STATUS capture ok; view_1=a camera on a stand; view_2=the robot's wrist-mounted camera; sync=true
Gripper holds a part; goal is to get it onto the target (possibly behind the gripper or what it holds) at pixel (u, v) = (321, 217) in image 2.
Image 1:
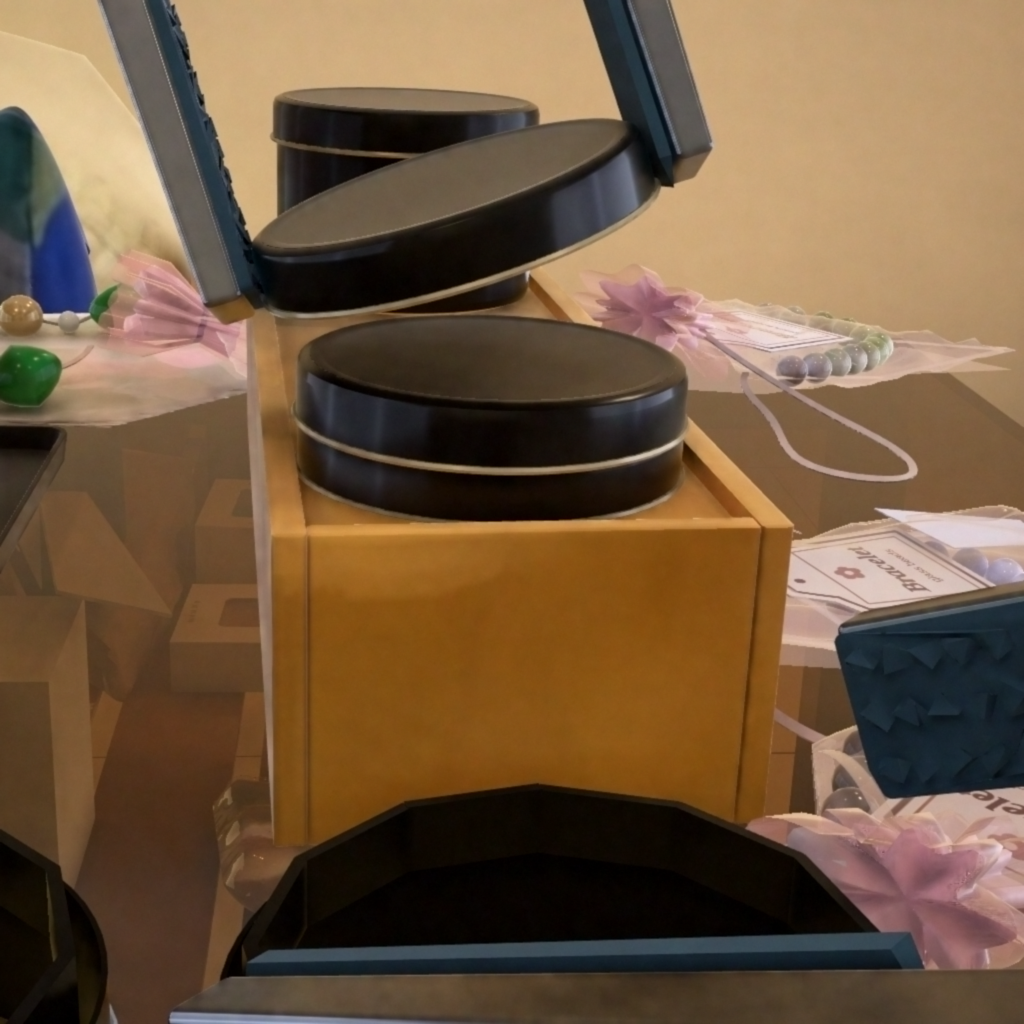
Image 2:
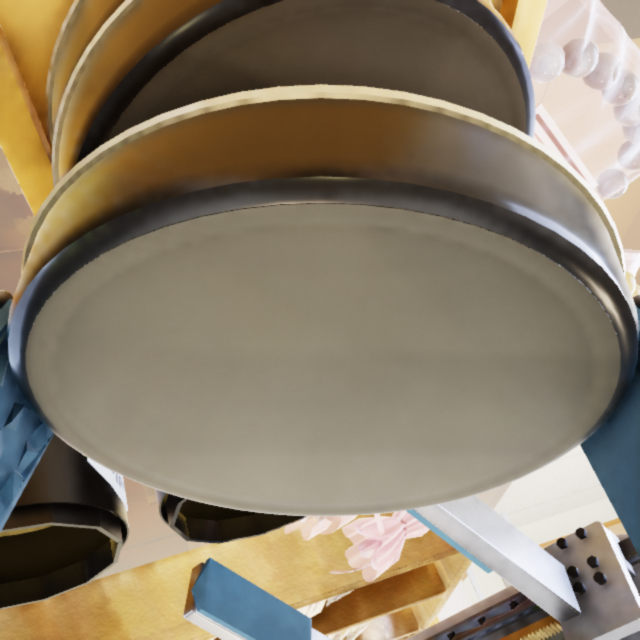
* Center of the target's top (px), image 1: [493, 353]
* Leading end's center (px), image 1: [460, 241]
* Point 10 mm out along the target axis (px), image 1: [495, 294]
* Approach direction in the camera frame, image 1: [-0.04, 0.94, 0.33]
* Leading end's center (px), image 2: [322, 335]
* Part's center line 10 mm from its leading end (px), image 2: [322, 409]
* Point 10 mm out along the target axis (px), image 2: [345, 268]
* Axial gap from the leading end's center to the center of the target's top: 1.88 cm
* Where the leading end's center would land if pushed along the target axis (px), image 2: [278, 230]
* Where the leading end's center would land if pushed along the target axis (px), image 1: [457, 354]
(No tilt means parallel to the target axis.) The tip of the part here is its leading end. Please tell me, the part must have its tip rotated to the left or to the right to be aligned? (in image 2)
To the left.
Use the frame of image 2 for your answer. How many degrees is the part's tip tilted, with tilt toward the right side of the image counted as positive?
18°
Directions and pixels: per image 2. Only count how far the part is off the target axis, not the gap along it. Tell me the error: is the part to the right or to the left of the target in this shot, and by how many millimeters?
To the left, 6.0 millimeters
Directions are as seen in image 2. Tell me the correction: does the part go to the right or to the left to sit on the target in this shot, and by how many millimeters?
To the right, 6.0 millimeters
